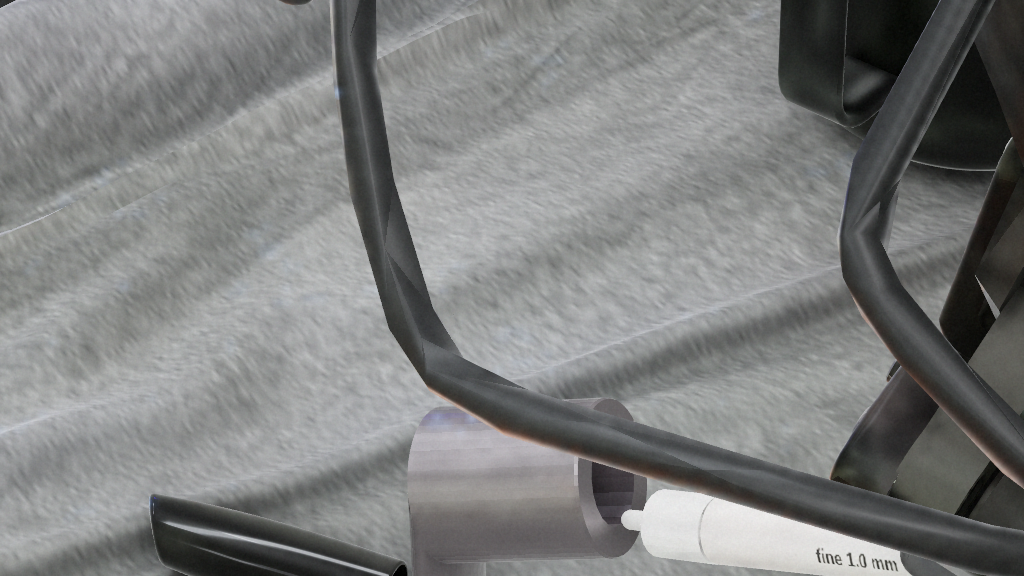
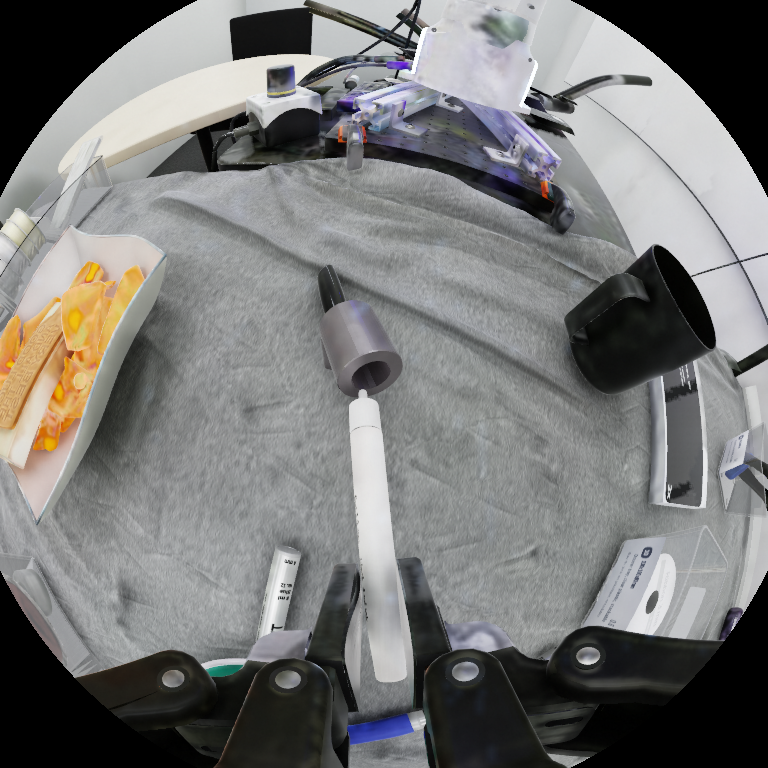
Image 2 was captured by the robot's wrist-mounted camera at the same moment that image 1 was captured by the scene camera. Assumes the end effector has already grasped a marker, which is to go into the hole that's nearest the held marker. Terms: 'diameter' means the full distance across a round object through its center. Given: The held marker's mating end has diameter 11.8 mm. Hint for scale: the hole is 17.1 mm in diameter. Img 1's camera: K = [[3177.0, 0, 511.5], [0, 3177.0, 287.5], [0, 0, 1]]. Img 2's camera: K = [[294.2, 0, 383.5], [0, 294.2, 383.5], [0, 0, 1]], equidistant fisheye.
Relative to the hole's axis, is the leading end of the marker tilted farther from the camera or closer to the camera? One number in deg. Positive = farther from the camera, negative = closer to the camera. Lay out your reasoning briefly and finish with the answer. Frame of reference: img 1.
If it were straight, the marker would be seen about 64° from end-on
It's seen about 51° from end-on
Its tail end leans 64 - 51 = 13° closer to the camera, so its leading end points farther from the camera
=> 13
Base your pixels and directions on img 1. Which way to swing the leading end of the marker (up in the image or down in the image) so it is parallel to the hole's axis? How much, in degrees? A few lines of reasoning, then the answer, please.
Leading end at [623, 518]
50 mm back along its center line: [856, 546]
If it were straight, that would be at [891, 509]
The difference has a component of 35.0 px down in the image
At about 6.01 px/mm, that's 35.0 / 6.01 = 5.8 mm
Its tail end leans asin(5.8 / 50) = 7° that way, so its leading end points up in the image
=> 7° down
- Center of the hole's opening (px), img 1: [613, 477]
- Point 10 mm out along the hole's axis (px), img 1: [664, 475]
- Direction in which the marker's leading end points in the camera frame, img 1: [-0.75, -0.04, 0.66]
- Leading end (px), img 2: [362, 390]
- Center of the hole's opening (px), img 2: [371, 375]
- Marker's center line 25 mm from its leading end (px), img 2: [366, 442]
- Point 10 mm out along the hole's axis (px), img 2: [379, 394]
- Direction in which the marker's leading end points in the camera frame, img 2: [-0.10, -0.76, 0.65]
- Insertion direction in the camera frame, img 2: [-0.36, -0.75, 0.56]
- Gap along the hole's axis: 1.7 mm
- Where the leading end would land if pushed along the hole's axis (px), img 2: [361, 387]
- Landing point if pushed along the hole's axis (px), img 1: [615, 519]
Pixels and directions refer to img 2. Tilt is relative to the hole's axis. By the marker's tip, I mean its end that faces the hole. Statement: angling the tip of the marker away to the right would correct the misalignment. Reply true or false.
false
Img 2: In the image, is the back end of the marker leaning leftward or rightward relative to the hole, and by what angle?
Leftward, 14°
